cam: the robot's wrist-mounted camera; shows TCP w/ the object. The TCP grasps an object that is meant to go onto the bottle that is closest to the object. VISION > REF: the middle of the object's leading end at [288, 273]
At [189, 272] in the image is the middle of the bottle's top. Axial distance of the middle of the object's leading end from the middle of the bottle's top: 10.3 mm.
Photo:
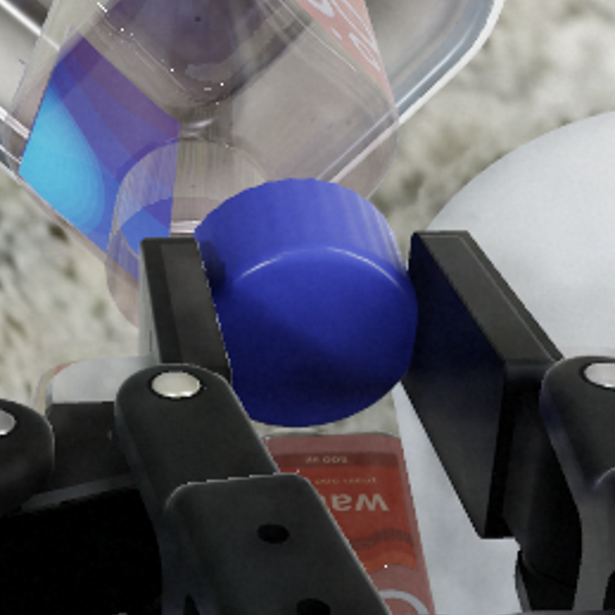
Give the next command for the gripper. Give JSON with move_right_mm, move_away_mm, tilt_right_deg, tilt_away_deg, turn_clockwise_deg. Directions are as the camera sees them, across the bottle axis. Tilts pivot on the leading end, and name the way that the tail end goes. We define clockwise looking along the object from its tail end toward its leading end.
{"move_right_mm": -14.3, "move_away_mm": 5.4, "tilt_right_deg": -7, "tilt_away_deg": -6, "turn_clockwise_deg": 0}
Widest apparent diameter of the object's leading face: 222 px
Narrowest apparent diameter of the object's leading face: 179 px
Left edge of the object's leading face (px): [177, 281]
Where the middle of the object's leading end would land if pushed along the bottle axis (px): [285, 240]
